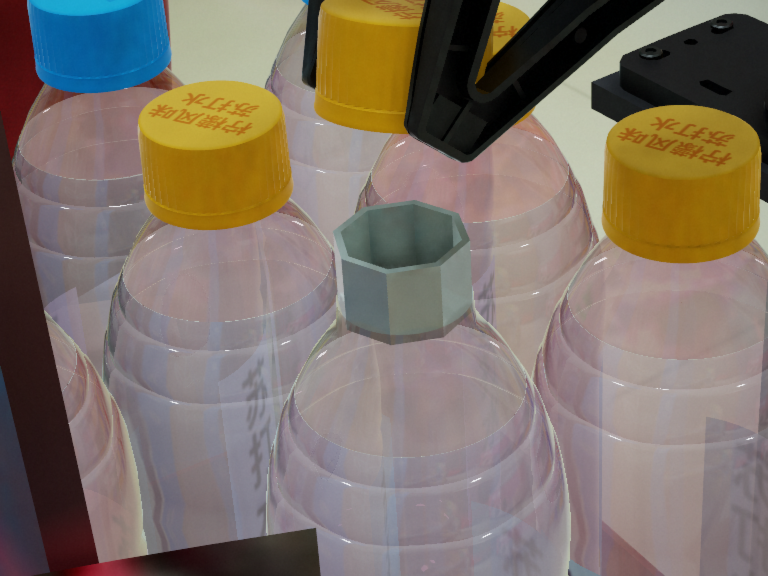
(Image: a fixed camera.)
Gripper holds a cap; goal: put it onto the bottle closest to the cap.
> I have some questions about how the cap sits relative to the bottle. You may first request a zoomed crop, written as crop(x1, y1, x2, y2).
crop(120, 0, 590, 470)
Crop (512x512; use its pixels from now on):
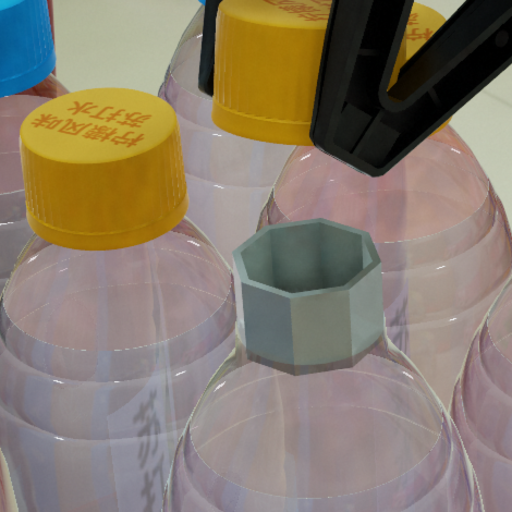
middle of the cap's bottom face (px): (308, 119)
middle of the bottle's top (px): (305, 256)
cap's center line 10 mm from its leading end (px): (310, 59)
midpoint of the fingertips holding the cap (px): (289, 119)
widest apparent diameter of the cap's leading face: 194 px
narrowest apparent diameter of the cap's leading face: 51 px
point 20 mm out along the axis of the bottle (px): (299, 153)
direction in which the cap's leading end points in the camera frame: [-0.03, 0.94, 0.34]
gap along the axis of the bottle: 28 mm
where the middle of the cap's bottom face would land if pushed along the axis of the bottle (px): (316, 266)
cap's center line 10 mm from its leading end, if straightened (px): (305, 64)
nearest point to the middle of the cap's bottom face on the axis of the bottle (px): (297, 110)
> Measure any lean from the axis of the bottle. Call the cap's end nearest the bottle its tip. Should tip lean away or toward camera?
away
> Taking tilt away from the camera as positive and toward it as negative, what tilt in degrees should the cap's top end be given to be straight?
-13°
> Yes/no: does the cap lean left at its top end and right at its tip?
no
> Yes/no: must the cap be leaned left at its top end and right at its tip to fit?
yes
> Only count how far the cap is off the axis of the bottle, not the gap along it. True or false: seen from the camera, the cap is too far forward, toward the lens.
True
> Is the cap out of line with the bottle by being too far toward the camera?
Yes
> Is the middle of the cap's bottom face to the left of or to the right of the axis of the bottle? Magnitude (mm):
2 mm right
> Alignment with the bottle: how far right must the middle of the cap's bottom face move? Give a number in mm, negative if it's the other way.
-2
